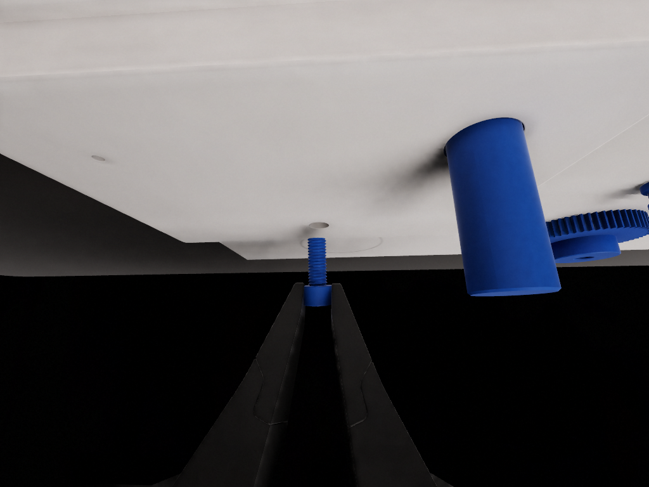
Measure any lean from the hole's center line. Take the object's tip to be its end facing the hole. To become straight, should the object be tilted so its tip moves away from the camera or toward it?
It should be tilted so its tip moves away from the camera.
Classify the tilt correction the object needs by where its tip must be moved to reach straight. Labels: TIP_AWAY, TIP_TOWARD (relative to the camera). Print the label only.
TIP_AWAY
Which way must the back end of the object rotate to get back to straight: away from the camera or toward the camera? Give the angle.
Toward the camera, 9°
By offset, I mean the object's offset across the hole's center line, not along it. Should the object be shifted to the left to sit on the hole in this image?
No
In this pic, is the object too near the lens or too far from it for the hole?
Too near
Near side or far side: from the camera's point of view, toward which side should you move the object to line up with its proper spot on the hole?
Far side
